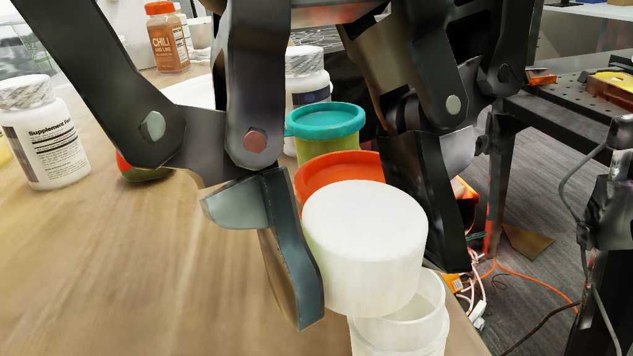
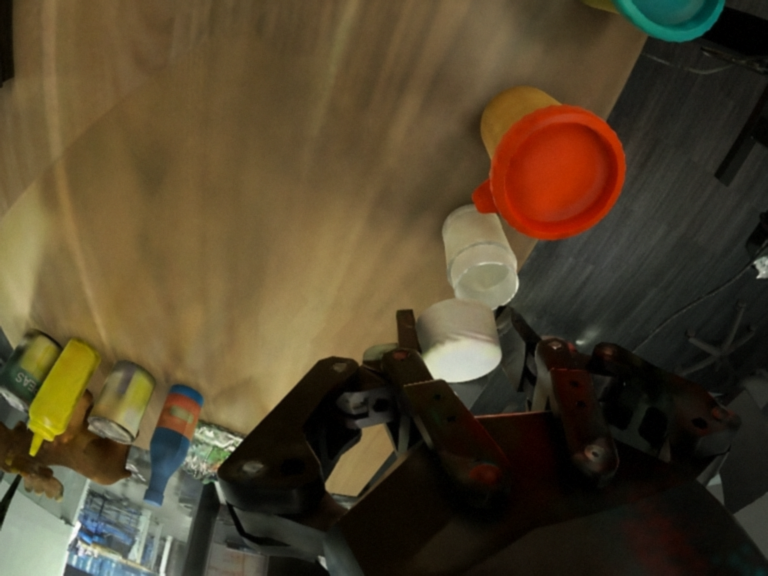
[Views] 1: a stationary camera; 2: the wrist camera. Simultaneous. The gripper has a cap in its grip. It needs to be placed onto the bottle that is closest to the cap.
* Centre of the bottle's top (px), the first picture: (397, 287)
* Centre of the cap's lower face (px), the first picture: (358, 268)
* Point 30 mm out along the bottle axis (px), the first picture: (398, 208)
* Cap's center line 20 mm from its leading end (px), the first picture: (364, 212)
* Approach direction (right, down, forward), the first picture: [0.09, 0.88, 0.47]
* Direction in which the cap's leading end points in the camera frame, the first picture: [-0.02, 0.83, 0.55]
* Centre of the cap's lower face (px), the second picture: (455, 322)
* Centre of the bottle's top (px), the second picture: (486, 288)
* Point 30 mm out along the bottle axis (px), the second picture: (498, 339)
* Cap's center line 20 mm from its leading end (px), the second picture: (461, 364)
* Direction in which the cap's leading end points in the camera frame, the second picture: [-0.03, -0.76, 0.65]
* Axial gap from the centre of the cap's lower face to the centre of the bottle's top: 18 mm
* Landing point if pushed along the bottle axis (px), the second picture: (451, 293)
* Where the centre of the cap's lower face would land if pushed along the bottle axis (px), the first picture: (361, 313)

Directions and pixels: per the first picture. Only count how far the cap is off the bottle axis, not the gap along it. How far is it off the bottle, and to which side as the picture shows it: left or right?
11 mm to the left

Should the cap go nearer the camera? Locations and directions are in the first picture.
No

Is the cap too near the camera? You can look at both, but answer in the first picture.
Yes

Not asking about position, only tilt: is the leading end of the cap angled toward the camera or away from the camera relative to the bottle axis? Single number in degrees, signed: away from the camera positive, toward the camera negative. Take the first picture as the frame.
+4

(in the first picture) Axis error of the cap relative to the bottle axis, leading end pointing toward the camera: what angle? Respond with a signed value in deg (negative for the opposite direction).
-4

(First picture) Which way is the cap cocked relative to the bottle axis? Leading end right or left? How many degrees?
Left, 7°

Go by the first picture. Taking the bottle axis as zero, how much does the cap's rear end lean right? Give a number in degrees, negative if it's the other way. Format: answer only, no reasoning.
+7
